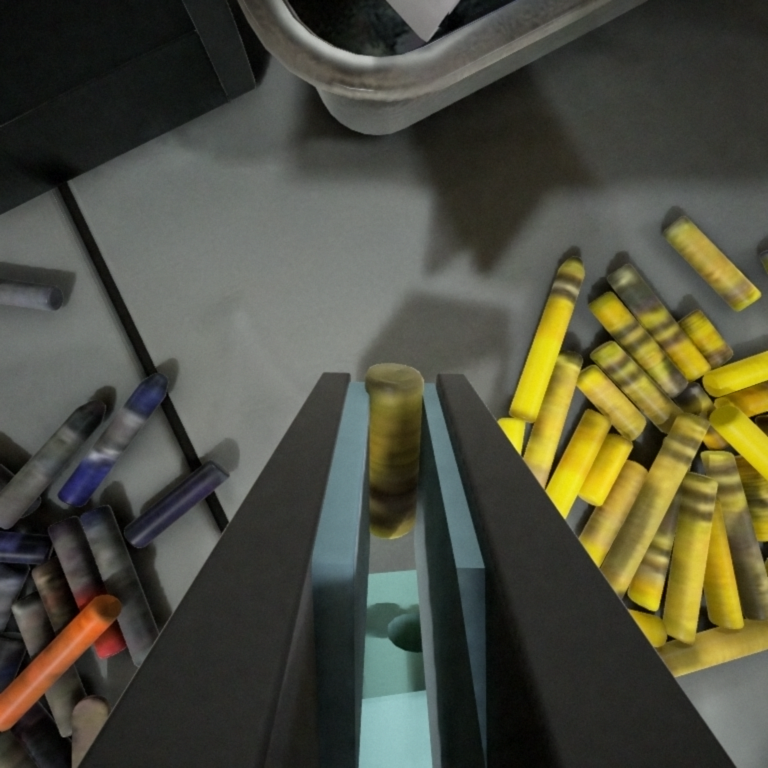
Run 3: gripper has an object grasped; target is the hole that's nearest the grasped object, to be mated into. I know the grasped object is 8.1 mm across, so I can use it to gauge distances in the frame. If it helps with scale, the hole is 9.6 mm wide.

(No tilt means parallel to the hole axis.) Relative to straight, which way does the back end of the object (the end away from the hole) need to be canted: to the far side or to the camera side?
Far side
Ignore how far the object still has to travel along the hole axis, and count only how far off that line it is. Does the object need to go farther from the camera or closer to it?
Farther from the camera, by 1 mm.
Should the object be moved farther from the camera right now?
Yes
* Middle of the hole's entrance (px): [415, 631]
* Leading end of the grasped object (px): [390, 527]
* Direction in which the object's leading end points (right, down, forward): [-0.02, 0.91, 0.42]
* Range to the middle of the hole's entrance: 9.1 cm
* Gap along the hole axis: 19 mm
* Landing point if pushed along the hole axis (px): [387, 632]
